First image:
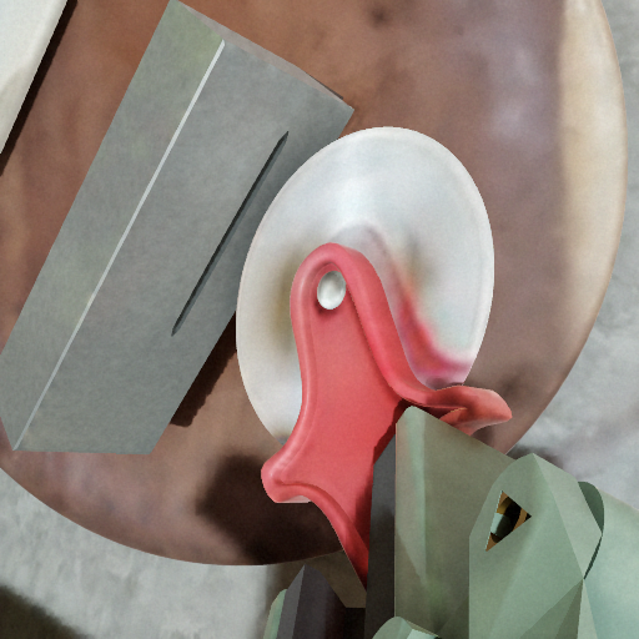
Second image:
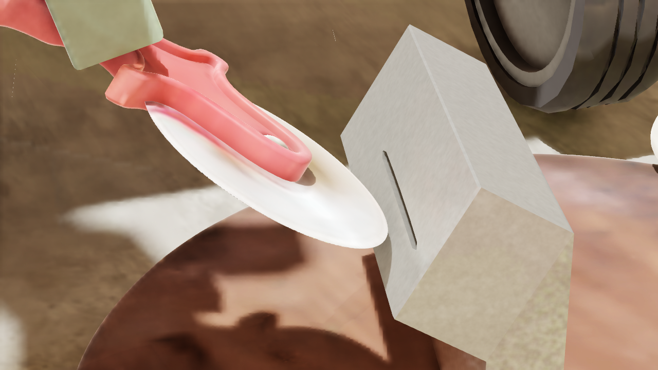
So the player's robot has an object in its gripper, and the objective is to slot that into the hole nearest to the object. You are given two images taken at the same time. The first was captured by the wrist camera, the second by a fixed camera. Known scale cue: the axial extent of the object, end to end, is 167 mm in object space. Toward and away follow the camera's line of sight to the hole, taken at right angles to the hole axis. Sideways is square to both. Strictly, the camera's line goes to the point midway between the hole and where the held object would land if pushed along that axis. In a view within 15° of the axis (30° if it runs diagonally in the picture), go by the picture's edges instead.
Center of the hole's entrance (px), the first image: x=226, y=239
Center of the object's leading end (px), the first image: x=270, y=205
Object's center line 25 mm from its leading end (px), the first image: x=320, y=264
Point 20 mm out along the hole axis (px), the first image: x=264, y=285
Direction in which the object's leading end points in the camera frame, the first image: [-0.47, -0.61, 0.64]
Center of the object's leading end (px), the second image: x=386, y=223
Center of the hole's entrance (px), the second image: x=398, y=197
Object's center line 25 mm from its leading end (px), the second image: x=303, y=178
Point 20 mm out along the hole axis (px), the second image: x=333, y=165
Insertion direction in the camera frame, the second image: [0.86, 0.42, 0.30]
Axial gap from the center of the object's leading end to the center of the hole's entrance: 4.0 mm
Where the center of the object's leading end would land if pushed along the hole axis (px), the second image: x=399, y=229
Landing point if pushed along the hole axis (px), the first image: x=262, y=196
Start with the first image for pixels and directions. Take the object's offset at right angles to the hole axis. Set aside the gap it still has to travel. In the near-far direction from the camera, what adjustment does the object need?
Move it farther from the camera.
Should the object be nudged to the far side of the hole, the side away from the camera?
Yes
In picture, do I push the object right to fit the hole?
No
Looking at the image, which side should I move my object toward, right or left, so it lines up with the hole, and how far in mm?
Left, 13.4 mm
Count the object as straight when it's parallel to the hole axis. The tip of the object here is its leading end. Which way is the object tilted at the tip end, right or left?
Right
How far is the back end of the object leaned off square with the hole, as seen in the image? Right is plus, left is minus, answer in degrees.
-3°
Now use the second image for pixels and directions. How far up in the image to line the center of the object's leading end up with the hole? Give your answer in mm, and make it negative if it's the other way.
7.5
